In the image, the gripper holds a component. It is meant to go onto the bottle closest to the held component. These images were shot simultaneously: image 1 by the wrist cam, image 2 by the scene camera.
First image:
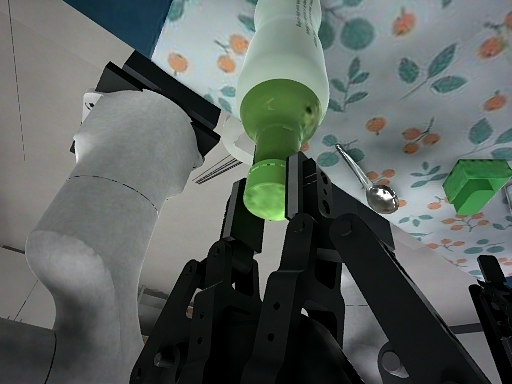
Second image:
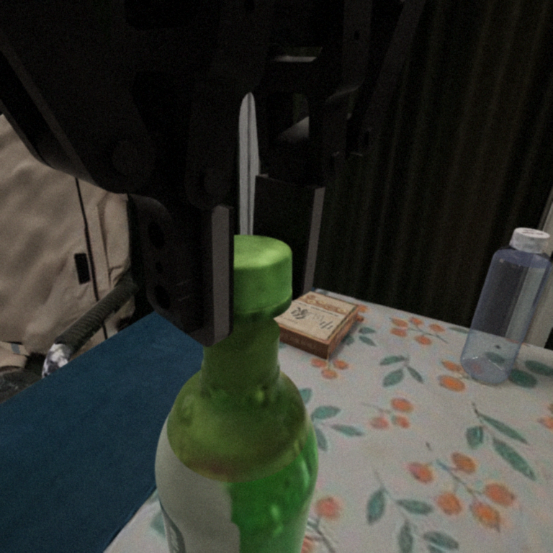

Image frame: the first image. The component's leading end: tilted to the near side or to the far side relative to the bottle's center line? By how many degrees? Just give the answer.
far side, 3°

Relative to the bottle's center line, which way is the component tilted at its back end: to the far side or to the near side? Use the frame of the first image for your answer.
near side

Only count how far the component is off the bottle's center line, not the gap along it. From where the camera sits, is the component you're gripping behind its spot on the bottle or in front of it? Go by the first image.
Behind

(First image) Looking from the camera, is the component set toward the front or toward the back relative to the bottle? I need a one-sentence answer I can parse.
It is set toward the back.

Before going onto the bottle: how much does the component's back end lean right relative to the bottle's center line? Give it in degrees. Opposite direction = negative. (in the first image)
-2
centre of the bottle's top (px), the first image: (276, 161)
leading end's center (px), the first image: (275, 179)
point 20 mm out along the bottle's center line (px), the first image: (274, 189)
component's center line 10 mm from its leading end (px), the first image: (273, 193)
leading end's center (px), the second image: (242, 299)
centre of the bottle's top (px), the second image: (241, 328)
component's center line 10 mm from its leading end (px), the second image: (242, 270)
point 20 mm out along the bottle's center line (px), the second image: (242, 273)
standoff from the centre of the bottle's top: 12 mm
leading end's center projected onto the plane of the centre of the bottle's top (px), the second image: (242, 331)
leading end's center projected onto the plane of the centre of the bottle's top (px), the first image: (276, 163)

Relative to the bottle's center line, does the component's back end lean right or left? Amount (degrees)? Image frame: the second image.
left, 2°

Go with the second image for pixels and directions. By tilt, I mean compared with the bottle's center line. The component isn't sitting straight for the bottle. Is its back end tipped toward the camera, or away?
Away
